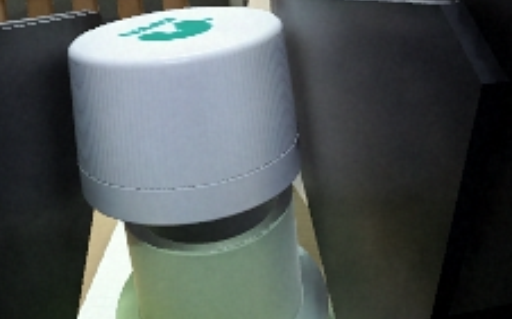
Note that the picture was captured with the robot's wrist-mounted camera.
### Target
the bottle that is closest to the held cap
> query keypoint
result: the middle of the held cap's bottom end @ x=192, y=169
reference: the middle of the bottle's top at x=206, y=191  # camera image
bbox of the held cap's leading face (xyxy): [82, 127, 302, 226]
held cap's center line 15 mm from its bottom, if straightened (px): x=179, y=75
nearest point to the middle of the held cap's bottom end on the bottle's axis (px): x=202, y=161
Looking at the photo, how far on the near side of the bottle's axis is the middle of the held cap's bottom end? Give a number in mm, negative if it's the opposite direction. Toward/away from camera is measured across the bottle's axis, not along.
2
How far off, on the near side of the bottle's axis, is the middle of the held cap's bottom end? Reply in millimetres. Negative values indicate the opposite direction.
2
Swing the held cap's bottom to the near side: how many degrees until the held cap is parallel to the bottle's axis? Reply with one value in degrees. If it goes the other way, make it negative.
-11
